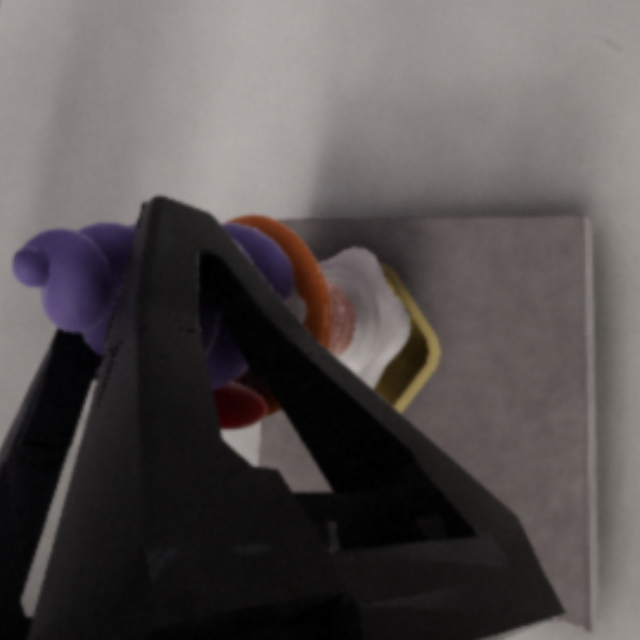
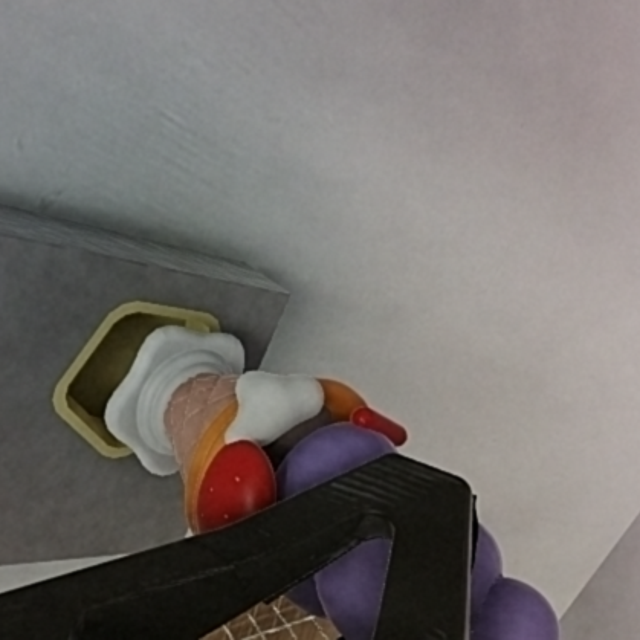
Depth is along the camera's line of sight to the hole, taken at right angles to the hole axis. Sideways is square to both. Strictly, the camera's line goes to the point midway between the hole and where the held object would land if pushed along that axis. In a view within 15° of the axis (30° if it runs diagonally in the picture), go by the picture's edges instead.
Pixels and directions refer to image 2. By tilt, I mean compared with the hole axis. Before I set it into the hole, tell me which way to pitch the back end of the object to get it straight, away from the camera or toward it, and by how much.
Away from the camera by 6°
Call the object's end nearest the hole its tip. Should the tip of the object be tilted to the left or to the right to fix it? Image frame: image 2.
The tip should be tilted to the right.
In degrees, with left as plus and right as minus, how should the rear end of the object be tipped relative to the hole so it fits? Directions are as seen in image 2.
+8°
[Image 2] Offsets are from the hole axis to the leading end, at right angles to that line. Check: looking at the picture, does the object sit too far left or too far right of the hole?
Too far right
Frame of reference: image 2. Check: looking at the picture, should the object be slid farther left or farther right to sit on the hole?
Farther left
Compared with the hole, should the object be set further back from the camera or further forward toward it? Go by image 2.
Further forward
